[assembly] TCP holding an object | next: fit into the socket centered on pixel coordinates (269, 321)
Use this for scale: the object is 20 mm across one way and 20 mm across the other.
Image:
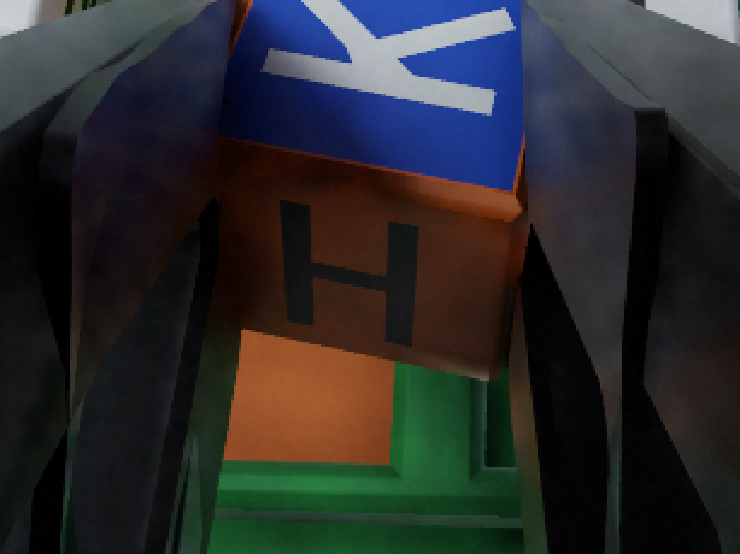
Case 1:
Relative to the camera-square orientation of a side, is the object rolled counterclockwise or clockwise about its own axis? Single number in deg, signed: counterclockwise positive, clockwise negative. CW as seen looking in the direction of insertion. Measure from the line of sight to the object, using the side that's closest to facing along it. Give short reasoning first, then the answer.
Across its leading end, its midline runs from (246,198) to (527,255)
Square to the camera, that would run from (240,224) to (528,229)
So it's rolled about 12° clockwise
Answer: -12
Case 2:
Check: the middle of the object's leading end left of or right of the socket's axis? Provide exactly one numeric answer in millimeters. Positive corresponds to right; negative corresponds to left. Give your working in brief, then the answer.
Leading end at (385,226), socket at (269,321)
Gap along the axis ≈ 26.4 mm
Pushed straight in, it lands at (405,312)
Its miss has a component of 135.1 px right
Scale that way ≈ 11.6 px/mm
Offset = 135.1 / 11.6 = 11.6 mm
Answer: +11.6
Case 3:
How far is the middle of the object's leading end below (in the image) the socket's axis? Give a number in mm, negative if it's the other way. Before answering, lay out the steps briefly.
Leading end at (385,226), socket at (269,321)
Gap along the axis ≈ 26.4 mm
Pushed straight in, it lands at (405,312)
Its miss has a component of 9.2 px up in the image
Scale that way ≈ 11.97 px/mm
Offset = 9.2 / 11.97 = 0.8 mm
Answer: -0.8
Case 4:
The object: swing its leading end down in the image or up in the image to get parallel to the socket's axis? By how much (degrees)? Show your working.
Leading end at (385,226)
20 mm back along its center line: (390,40)
If it were straight, that would be at (362,128)
The difference has a component of 93.5 px up in the image
At about 16.22 px/mm, that's 93.5 / 16.22 = 5.8 mm
Its back end leans asin(5.8 / 20) = 17° that way, so its leading end points down in the image
Answer: Up, 17 degrees
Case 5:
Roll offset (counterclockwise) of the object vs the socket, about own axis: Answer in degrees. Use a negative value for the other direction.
-10
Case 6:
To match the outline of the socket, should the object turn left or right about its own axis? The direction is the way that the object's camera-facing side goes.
Right
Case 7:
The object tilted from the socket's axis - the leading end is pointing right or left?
Left
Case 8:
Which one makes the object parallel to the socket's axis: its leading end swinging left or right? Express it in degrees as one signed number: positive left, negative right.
-4
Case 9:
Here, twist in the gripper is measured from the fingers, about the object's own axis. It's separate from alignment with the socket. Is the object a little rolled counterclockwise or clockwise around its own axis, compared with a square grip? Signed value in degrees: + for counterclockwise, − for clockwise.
-12
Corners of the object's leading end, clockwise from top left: (286,88), (548,138), (503,391), (199,327)
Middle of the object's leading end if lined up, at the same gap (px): (217,238)
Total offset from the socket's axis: 11.7 mm
